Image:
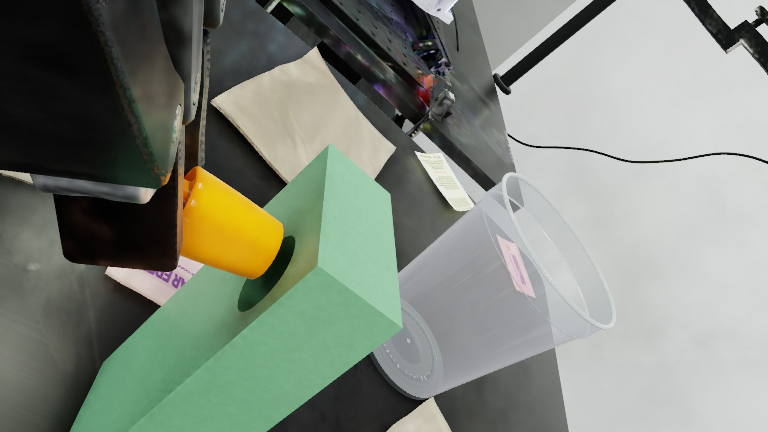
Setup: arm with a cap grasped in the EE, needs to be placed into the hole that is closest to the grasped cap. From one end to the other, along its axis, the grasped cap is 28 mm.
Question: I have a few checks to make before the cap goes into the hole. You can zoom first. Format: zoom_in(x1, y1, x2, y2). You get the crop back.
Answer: zoom_in(130, 140, 360, 370)
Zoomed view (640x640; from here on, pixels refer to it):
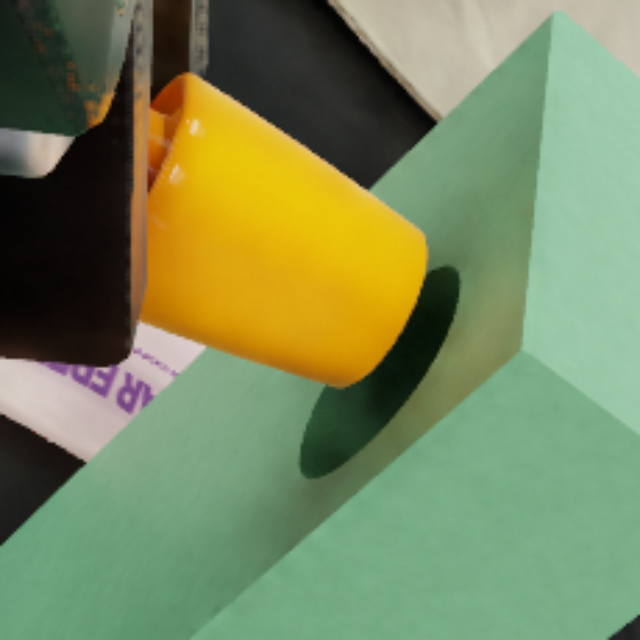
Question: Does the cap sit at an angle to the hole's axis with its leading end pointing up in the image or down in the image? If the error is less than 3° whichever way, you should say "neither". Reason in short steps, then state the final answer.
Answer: Leading end at (379, 309)
20 mm back along its center line: (165, 198)
If it were straight, that would be at (182, 167)
The difference has a component of 35.8 px down in the image
At about 12.85 px/mm, that's 35.8 / 12.85 = 2.8 mm
Its rear end leans asin(2.8 / 20) = 8° that way, so its leading end points up in the image
Answer: up
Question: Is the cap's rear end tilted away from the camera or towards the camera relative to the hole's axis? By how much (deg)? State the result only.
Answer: towards, 4°
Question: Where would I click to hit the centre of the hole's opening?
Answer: (379, 369)
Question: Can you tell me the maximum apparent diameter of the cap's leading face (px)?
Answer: 182 px
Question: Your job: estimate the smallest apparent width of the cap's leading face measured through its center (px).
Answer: 64 px
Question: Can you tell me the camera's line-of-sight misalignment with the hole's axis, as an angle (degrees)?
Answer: 72°
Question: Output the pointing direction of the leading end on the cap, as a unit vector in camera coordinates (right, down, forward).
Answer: [0.74, 0.46, 0.48]
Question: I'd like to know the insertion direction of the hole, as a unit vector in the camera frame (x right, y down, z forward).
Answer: [0.70, 0.59, 0.40]
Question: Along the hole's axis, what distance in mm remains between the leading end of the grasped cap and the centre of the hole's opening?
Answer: 3.4 mm
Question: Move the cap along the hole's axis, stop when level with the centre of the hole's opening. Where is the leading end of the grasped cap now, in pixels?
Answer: (410, 331)
